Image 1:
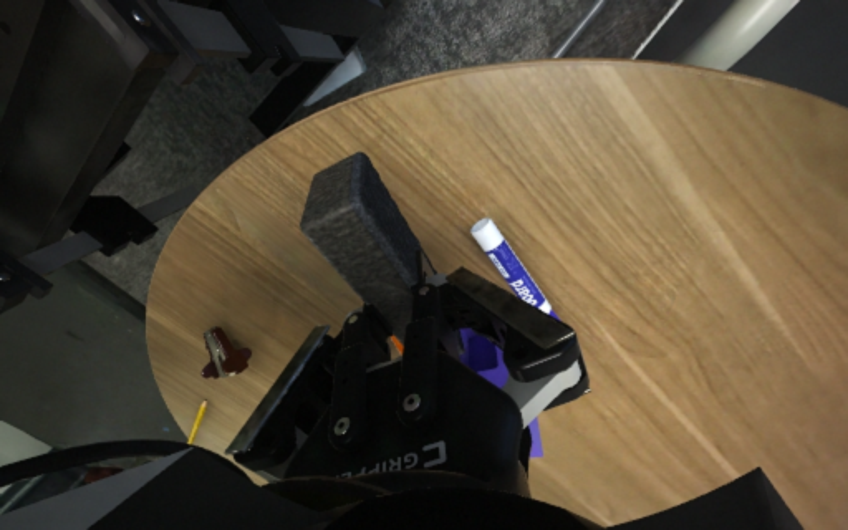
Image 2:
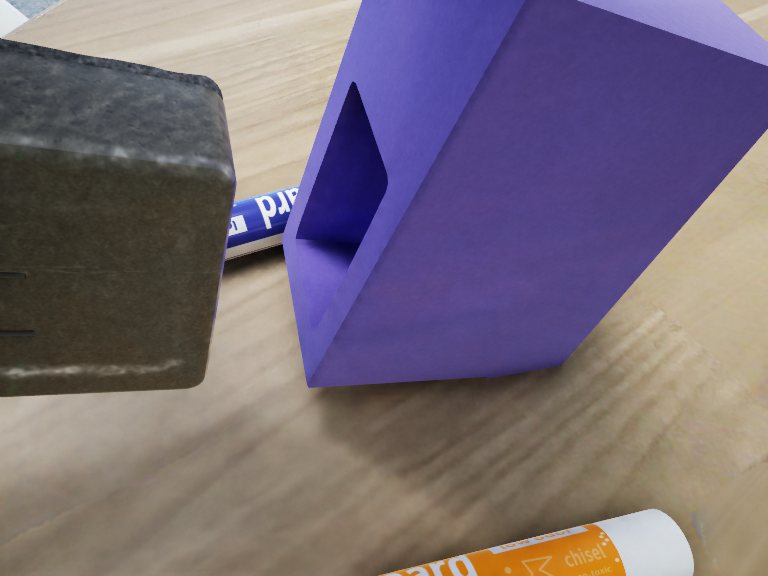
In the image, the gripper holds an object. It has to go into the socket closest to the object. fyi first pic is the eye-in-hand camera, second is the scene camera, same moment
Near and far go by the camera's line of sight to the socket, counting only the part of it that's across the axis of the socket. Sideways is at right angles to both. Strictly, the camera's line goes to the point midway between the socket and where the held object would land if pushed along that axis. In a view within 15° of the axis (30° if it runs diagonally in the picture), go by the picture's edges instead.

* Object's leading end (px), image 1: [438, 331]
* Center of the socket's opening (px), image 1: [472, 338]
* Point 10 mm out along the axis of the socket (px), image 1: [468, 331]
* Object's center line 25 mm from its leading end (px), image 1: [424, 310]
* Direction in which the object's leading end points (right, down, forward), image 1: [0.41, 0.66, 0.63]
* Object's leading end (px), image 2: [214, 243]
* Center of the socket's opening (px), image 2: [331, 217]
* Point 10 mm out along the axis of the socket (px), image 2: [289, 213]
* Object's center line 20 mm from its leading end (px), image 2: [91, 235]
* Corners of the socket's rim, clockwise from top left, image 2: [353, 75], [390, 185], [313, 337], [294, 237]
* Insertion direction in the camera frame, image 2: [0.90, 0.02, 0.43]
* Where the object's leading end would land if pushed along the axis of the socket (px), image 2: [353, 251]
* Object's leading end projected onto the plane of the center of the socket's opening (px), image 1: [453, 350]
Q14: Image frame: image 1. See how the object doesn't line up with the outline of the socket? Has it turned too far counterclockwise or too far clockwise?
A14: counterclockwise
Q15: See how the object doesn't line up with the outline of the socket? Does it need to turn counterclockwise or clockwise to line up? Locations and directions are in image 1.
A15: clockwise
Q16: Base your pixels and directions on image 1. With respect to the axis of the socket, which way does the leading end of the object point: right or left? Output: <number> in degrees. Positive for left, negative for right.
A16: +1
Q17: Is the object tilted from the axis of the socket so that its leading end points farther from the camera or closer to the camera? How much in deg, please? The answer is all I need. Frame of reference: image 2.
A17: 1 degree closer
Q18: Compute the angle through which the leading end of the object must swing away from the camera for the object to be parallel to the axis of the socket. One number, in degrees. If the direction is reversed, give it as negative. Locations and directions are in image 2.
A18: +1
